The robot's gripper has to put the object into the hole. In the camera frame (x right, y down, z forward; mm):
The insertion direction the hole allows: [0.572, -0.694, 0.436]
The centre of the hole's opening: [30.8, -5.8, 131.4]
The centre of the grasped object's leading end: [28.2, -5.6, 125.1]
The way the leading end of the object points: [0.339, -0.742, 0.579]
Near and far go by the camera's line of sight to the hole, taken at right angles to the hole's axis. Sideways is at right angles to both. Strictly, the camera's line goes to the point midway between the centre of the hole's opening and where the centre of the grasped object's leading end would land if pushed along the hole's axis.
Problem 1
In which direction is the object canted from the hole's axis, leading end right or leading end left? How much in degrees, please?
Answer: Left, 14°
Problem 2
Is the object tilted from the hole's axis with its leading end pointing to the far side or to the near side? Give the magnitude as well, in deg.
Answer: Far side, 8°
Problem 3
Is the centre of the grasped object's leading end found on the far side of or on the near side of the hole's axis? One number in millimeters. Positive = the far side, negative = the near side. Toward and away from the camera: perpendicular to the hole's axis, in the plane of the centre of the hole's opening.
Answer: -5.1
